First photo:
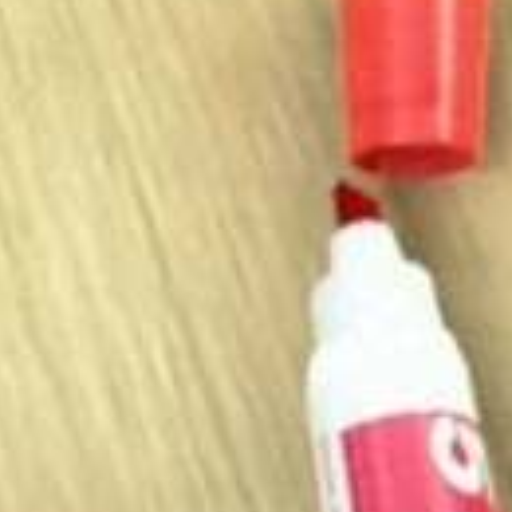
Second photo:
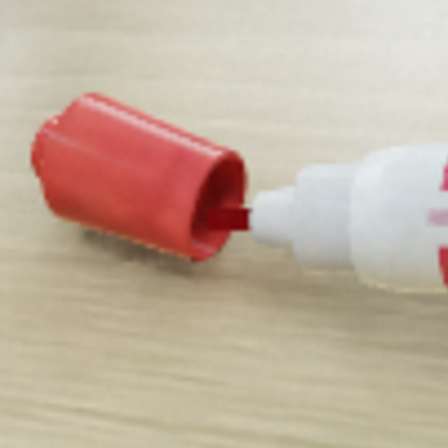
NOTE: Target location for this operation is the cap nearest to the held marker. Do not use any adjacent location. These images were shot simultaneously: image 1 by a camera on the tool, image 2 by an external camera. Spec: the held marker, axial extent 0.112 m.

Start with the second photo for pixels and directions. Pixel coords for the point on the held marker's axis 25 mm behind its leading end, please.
(406, 219)

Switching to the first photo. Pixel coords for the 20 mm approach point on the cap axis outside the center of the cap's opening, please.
(414, 339)

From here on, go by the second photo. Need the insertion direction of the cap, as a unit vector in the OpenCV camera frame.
[-0.82, -0.39, 0.43]

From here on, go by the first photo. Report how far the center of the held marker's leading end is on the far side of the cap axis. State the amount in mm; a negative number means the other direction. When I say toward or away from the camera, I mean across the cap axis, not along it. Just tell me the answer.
-3.1

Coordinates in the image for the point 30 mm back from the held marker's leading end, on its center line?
(389, 439)

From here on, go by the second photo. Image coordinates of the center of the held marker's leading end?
(211, 219)

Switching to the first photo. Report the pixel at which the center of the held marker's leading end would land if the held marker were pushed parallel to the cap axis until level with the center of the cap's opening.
(346, 153)

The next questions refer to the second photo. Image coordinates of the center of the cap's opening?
(218, 207)

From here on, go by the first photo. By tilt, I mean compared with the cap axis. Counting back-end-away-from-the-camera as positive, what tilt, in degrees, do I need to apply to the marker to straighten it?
16 degrees

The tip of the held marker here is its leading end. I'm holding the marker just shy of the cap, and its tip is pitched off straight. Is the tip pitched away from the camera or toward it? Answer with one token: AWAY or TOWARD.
AWAY

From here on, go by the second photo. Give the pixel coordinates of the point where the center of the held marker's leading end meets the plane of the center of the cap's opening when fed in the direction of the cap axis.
(187, 210)

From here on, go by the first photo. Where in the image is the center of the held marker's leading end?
(346, 186)

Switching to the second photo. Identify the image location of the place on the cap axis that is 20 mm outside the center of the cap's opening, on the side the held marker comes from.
(351, 256)

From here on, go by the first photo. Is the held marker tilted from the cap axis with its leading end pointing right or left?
Left

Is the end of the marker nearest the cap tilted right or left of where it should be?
left

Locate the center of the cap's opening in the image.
(413, 161)

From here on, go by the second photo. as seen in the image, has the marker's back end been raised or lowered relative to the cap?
it's been raised.

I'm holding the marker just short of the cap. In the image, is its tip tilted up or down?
Down
